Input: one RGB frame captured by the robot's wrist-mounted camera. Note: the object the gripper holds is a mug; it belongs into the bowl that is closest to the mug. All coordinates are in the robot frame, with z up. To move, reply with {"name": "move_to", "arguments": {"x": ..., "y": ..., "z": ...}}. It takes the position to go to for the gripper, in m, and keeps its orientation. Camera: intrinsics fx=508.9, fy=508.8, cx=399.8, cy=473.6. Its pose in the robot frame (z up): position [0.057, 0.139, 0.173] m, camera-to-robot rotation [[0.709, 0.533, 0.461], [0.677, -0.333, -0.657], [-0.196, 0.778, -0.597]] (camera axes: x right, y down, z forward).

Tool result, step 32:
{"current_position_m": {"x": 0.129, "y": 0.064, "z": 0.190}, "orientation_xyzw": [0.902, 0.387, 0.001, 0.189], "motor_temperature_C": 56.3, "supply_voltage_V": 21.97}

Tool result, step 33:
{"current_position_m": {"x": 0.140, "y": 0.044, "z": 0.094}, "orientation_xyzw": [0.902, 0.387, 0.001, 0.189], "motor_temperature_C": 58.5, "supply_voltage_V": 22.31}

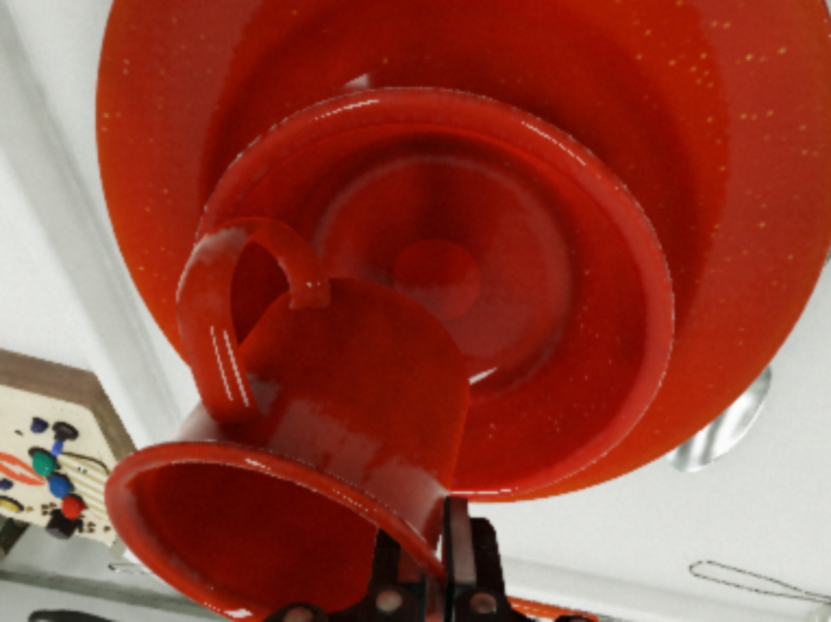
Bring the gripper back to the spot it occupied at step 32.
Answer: {"name": "move_to", "arguments": {"x": 0.129, "y": 0.064, "z": 0.190}}
